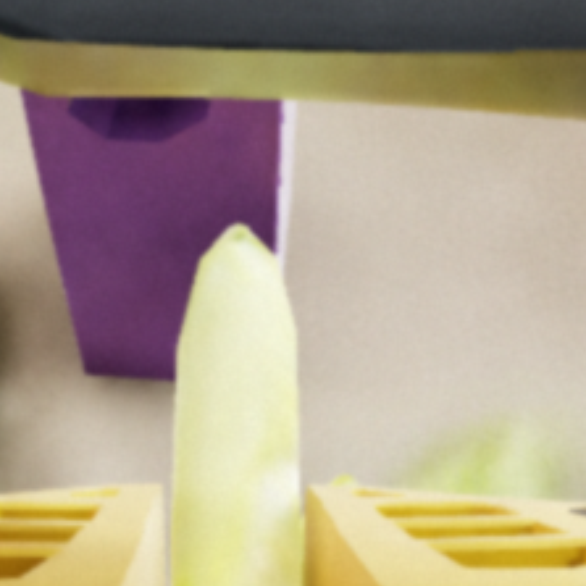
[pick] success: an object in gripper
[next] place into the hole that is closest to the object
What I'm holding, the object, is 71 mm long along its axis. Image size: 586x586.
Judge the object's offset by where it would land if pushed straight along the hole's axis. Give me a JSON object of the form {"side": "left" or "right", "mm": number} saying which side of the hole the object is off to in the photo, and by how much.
{"side": "right", "mm": 14.5}
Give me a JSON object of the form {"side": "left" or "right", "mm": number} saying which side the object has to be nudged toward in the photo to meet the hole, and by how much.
{"side": "left", "mm": 14.5}
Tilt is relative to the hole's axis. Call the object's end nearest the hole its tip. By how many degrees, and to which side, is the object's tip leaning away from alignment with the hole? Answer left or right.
7 degrees, left
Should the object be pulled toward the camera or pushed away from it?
pulled
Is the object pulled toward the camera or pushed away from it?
pushed
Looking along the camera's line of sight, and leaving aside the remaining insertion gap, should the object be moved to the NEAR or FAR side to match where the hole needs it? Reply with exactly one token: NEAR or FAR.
NEAR
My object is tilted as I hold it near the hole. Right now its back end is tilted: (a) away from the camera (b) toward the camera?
a
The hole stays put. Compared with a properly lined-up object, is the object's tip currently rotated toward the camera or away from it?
The tip is rotated 13° toward the camera.
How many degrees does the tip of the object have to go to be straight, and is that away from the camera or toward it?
13°, away from the camera
